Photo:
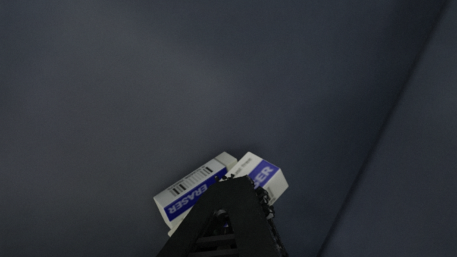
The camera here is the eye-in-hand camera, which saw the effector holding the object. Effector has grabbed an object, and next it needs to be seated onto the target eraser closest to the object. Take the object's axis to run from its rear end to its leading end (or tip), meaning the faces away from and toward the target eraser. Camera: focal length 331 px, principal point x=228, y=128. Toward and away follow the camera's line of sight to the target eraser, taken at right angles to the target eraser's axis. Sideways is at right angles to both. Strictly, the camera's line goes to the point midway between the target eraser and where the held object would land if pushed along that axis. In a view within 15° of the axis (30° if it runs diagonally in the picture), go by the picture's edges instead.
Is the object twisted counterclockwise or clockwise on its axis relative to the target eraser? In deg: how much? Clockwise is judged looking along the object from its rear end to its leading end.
counterclockwise, 13°
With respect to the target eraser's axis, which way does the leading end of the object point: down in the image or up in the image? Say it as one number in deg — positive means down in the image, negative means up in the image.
1
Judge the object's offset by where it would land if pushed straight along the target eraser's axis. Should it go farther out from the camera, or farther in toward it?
Farther out from the camera, 20.8 mm.
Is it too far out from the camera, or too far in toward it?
Too far in toward the camera, 20.8 mm.
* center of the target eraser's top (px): x=207, y=195
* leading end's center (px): x=215, y=197
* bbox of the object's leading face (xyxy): [166, 150, 257, 247]
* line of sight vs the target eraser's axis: 44°
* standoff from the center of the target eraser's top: 25.5 mm
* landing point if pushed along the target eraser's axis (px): x=182, y=170
